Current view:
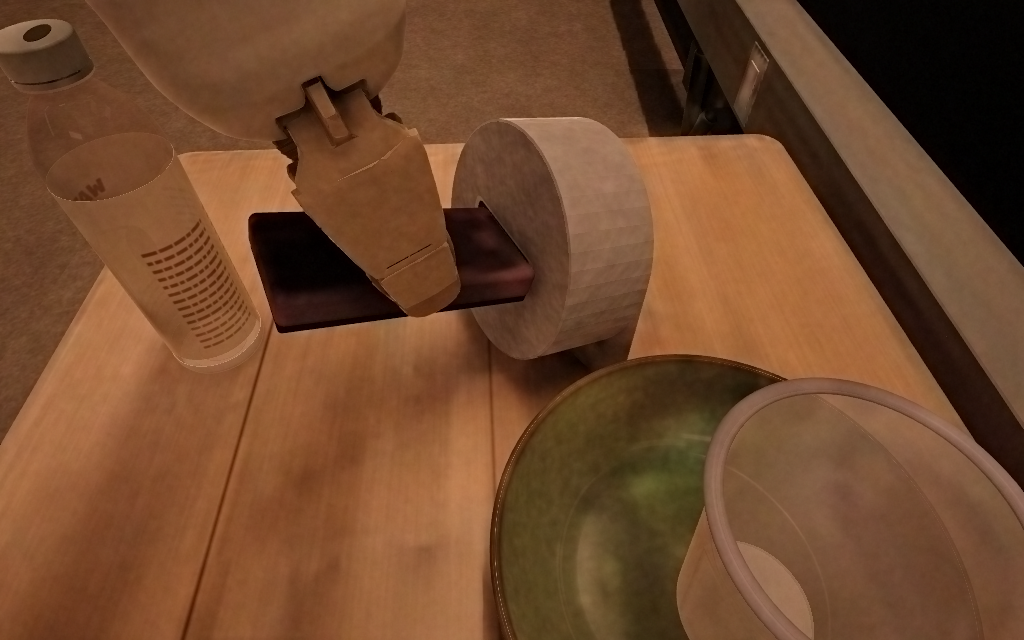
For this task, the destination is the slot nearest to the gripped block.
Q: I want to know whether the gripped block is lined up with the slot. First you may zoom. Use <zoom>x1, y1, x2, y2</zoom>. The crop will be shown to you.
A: <zoom>230, 60, 670, 500</zoom>
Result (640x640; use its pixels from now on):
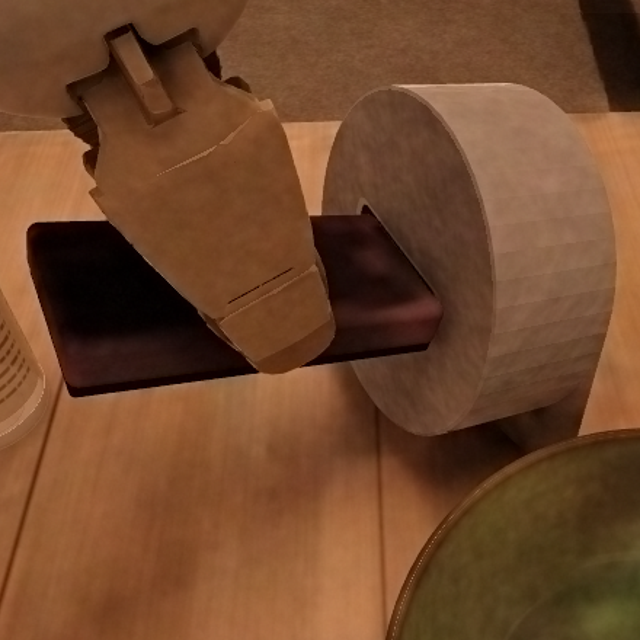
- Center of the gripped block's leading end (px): (402, 279)
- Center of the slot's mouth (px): (392, 268)
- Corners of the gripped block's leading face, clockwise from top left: (374, 213), (448, 310), (431, 351), (362, 253)
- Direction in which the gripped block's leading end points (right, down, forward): [0.84, -0.13, 0.53]
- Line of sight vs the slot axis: 62°
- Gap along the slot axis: 1.7 mm
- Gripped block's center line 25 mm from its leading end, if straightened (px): (344, 288)
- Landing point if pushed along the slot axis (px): (405, 279)
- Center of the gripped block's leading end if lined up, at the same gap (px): (388, 269)
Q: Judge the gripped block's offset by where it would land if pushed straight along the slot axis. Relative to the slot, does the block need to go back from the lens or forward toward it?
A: Back from the lens, 9.3 mm.
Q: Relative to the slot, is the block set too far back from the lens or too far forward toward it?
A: Too far forward toward the lens, 9.3 mm.
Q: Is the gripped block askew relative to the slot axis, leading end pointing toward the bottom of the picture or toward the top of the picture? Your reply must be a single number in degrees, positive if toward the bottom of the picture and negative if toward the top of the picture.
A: +4
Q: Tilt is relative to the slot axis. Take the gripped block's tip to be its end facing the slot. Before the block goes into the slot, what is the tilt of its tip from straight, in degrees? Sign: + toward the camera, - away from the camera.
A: -3°
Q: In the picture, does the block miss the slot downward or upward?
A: It misses downward in the picture.
